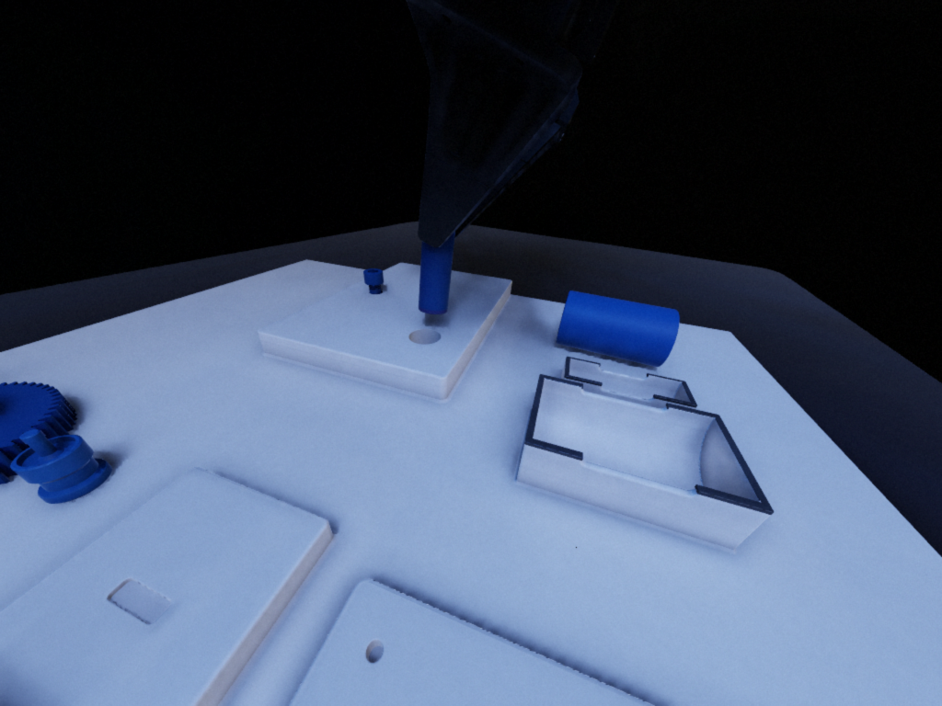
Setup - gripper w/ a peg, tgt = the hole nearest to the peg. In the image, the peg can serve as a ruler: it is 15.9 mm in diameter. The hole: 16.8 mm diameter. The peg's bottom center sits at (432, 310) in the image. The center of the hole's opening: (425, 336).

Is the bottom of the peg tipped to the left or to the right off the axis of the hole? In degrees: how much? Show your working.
Bottom at (432, 310)
30 mm back along its center line: (437, 253)
If it were straight, that would be at (432, 254)
The difference has a component of 4.9 px to the right
At about 2.02 px/mm, that's 4.9 / 2.02 = 2.4 mm
Its upper end leans asin(2.4 / 30) = 5° that way, so its bottom points to the left
Answer: Left, 5°

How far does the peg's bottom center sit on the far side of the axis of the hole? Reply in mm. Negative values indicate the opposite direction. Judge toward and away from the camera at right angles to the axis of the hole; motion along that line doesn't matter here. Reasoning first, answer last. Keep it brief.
Bottom at (432, 310), hole at (425, 336)
Gap along the axis ≈ 10.7 mm
Pushed straight in, it lands at (433, 327)
Its miss has a component of 8.5 px further from the camera
Scale that way ≈ 0.86 px/mm
Offset = 8.5 / 0.86 = 9.9 mm
Answer: 9.9

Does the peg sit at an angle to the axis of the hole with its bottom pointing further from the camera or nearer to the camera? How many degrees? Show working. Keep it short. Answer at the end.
If it were straight, the peg would be seen about 66° from end-on
It's seen about 73° from end-on
Its upper end leans 73 - 66 = 7° further from the camera, so its bottom points nearer to the camera
Answer: Nearer, 7°

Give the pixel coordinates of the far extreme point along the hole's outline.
(425, 328)

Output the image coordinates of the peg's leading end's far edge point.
(432, 306)

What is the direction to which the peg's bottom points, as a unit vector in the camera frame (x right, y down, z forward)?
[-0.13, 0.90, 0.41]

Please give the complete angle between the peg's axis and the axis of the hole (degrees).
8°
